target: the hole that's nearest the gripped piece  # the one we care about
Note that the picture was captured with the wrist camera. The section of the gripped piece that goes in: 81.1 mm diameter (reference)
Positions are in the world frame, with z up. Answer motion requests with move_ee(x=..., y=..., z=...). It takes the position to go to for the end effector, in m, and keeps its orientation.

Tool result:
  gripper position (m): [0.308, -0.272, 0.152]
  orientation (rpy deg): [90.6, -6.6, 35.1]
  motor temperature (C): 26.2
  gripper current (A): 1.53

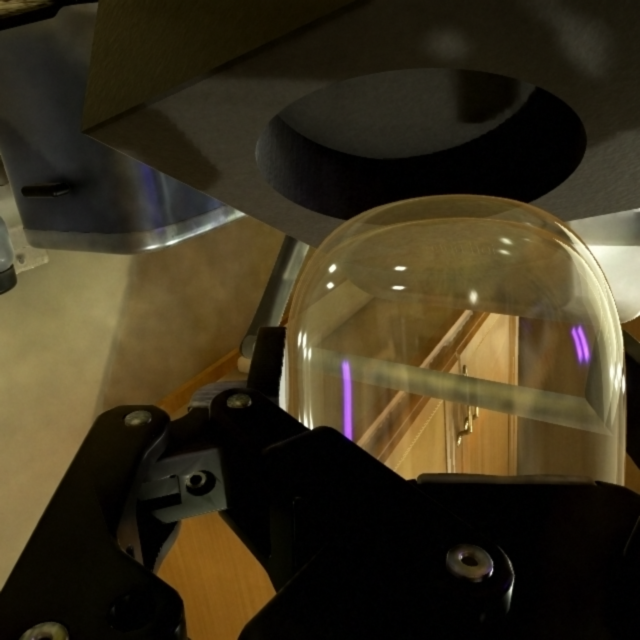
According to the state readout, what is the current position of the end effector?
[0.308, -0.272, 0.152]
